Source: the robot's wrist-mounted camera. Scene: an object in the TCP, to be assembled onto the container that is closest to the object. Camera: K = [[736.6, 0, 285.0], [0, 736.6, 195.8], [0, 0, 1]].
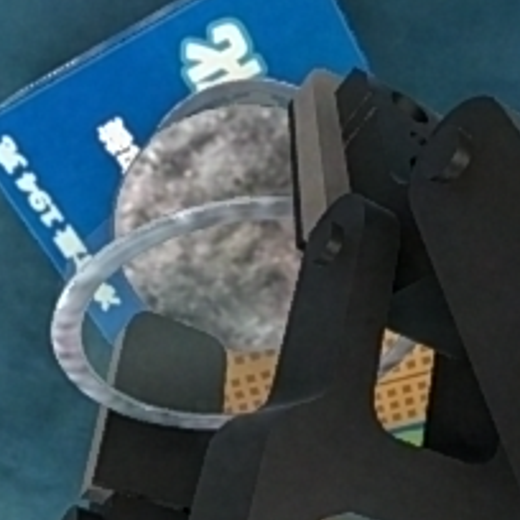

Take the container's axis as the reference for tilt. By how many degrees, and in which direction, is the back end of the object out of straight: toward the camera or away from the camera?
22.9°, away from the camera
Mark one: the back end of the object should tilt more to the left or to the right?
left
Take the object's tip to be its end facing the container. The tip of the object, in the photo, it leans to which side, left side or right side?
left
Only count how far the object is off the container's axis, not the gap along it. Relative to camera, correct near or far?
Far
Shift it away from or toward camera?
Away
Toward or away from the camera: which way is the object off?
Toward the camera
